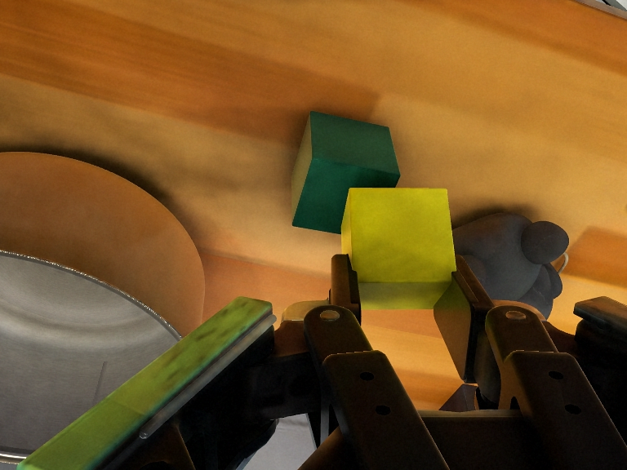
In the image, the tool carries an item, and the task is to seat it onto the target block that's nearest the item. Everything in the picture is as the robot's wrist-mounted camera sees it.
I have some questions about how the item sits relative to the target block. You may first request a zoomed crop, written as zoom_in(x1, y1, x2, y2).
zoom_in(260, 80, 560, 380)
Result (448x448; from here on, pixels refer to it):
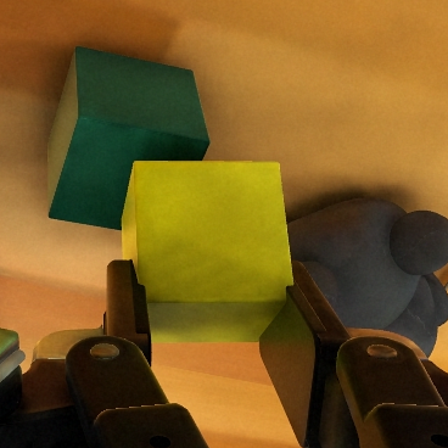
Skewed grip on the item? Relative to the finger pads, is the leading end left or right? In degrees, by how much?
0 degrees
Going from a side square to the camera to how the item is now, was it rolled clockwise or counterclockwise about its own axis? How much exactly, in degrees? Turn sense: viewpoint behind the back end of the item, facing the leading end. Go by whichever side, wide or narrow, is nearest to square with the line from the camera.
11 degrees clockwise
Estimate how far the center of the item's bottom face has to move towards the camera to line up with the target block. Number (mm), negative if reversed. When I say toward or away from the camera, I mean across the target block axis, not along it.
-0.8
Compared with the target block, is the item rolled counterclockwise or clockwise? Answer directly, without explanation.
Counterclockwise
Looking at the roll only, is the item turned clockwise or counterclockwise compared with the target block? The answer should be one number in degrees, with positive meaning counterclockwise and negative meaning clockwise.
13
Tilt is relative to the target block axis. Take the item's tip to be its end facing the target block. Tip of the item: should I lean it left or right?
Left.
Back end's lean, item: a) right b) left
b
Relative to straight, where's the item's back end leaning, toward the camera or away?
It's leaning away from the camera.
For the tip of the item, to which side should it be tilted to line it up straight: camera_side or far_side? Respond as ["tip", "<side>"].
["tip", "far_side"]
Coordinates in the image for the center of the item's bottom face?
(194, 191)
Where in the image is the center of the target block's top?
(126, 182)
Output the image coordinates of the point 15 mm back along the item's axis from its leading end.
(199, 257)
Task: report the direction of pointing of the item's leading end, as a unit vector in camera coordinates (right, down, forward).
[-0.01, -0.92, 0.39]
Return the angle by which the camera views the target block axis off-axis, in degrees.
39
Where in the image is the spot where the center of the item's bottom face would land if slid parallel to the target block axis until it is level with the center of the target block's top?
(190, 169)
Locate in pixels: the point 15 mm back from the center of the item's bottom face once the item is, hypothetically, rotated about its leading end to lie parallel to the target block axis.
(204, 239)
